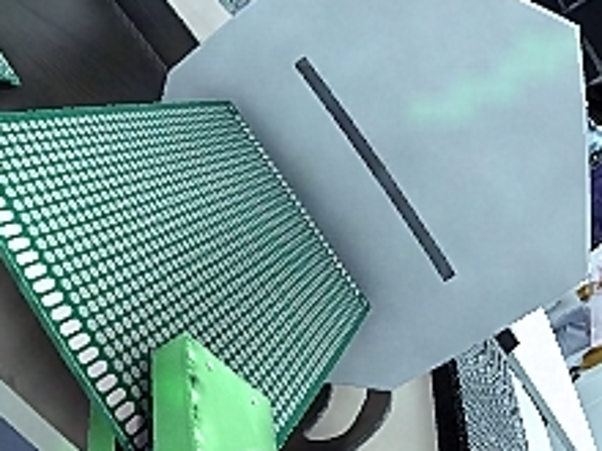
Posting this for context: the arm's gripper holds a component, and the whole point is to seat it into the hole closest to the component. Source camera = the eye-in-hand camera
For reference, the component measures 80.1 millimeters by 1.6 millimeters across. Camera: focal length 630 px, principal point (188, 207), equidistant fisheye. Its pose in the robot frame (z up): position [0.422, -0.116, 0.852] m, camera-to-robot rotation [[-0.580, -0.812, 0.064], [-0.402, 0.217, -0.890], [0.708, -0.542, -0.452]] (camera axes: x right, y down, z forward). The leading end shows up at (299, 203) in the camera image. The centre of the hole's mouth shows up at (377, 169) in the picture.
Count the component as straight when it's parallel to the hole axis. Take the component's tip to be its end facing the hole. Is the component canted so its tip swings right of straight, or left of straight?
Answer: Right
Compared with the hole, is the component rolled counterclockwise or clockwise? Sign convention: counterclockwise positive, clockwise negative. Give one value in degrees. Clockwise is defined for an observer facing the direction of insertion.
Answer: 1
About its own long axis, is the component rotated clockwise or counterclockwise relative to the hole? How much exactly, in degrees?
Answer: 1° counterclockwise
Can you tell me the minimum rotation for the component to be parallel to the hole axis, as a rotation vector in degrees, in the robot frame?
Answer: [1, 0, 4]
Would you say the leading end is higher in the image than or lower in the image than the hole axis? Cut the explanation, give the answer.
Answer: lower
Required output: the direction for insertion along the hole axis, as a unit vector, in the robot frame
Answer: [0.00, -1.00, 0.00]
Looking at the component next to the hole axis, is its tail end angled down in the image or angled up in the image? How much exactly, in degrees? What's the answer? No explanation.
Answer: 2° up
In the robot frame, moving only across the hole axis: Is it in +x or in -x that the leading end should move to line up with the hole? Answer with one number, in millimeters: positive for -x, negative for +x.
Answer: 6
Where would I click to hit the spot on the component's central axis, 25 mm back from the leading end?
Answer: (273, 218)
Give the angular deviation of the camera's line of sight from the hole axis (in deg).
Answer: 11
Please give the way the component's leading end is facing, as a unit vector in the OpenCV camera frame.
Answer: [0.46, -0.17, 0.87]
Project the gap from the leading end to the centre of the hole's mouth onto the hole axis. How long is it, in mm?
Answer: Can't tell exactly from nearly end-on: roughly 0 to 7 mm. A look from the side would help.
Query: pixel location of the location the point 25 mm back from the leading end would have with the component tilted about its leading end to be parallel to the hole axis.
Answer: (278, 222)
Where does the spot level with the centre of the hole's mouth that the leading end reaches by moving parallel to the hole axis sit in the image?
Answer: (302, 201)
